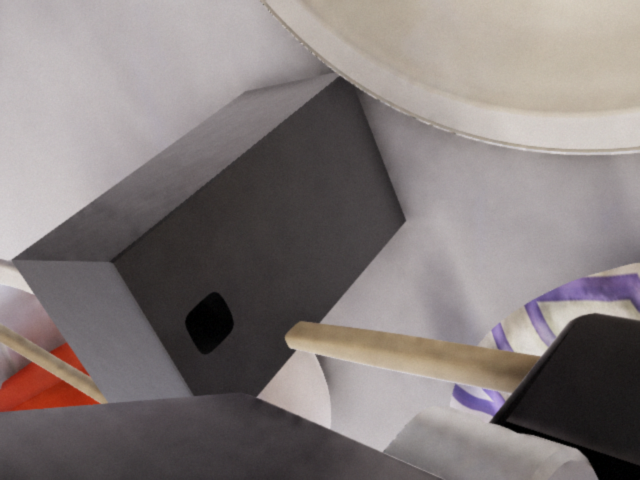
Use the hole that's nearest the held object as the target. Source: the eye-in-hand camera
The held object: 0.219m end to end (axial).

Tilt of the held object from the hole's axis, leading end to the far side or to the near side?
Far side

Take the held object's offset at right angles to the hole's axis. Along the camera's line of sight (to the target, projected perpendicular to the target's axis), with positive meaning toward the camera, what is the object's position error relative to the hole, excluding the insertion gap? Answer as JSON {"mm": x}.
{"mm": -6.5}

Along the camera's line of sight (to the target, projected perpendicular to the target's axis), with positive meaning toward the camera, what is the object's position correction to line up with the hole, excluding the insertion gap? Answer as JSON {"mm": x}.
{"mm": 6.5}

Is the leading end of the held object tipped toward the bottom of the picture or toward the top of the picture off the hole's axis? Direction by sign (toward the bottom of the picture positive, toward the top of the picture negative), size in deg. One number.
-2

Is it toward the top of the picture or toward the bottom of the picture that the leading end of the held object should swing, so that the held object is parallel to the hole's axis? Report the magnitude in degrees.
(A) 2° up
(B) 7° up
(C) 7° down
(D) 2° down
D

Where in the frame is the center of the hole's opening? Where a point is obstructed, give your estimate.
(210, 323)

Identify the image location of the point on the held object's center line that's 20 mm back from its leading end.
(374, 348)

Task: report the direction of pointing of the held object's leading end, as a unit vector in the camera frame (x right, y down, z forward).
[-0.68, -0.02, 0.73]

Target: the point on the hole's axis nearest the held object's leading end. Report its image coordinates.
(270, 329)

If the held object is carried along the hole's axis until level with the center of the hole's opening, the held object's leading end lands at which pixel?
(234, 328)
